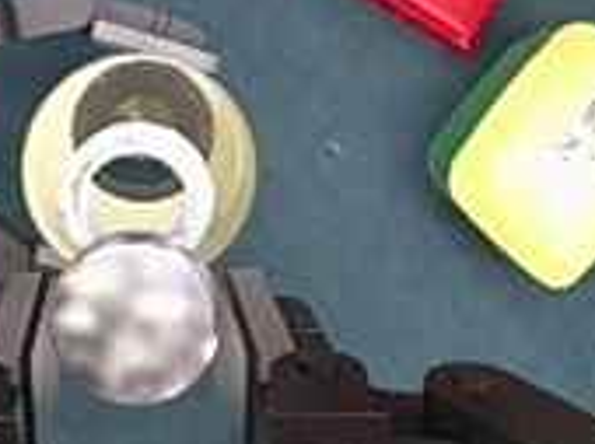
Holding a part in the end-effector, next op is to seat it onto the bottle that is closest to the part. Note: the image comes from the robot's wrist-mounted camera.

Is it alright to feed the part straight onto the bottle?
Not yet. Tilt the part's tail end 9° toward the bottom of the picture, pivoting on its leading end. Shift the part 13 mm toward the top of the picture. Then slide it straight on.
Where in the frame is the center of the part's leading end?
[136, 312]
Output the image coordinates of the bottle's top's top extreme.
[135, 144]
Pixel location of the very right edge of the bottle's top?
[198, 207]
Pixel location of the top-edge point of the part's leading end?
[136, 229]
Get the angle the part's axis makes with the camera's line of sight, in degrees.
6
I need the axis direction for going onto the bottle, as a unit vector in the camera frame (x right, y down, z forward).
[0.03, -0.14, 0.99]
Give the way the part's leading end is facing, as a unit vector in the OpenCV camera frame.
[0.02, 0.02, 1.00]
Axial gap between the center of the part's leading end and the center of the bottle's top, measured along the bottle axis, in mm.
Hard to tell when looking along the axis: roughly 25 to 46 mm. A side view would settle it.
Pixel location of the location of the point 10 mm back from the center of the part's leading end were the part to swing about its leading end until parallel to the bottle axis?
[136, 329]
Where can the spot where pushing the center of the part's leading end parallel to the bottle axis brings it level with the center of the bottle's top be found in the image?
[137, 269]
